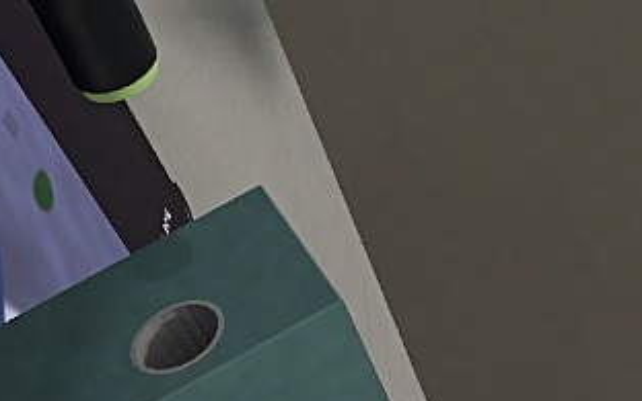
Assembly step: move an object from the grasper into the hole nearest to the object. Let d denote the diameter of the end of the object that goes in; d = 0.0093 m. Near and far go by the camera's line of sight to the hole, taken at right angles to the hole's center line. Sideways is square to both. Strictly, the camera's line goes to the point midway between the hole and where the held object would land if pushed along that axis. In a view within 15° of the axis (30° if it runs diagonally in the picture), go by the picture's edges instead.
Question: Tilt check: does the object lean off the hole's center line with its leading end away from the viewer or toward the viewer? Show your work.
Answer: If it were straight, the object would be seen about 66° from end-on
It's seen about 60° from end-on
Its rear end leans 66 - 60 = 6° toward the viewer, so its leading end points away from the viewer
=> away
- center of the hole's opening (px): [177, 336]
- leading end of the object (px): [120, 76]
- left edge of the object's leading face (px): [80, 96]
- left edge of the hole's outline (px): [137, 358]
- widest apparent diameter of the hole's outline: 91 px
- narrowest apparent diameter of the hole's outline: 54 px
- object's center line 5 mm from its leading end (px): [99, 34]
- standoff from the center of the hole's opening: 34.6 mm
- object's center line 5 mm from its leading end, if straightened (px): [96, 33]
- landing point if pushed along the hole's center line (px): [251, 312]
